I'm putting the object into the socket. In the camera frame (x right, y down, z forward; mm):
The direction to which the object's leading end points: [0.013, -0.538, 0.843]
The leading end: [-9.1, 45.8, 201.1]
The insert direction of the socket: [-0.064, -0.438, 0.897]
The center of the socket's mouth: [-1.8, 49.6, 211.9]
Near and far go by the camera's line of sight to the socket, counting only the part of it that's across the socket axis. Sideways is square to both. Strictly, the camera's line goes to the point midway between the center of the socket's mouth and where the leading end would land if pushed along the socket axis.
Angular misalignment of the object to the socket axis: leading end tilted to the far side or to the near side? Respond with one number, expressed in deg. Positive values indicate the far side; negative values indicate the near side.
-6.4
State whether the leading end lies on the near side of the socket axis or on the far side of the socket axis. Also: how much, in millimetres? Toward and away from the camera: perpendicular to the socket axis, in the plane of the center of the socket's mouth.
8.4 mm to the near side
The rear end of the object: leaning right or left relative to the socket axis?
Left
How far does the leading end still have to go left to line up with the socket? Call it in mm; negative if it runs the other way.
-7.5
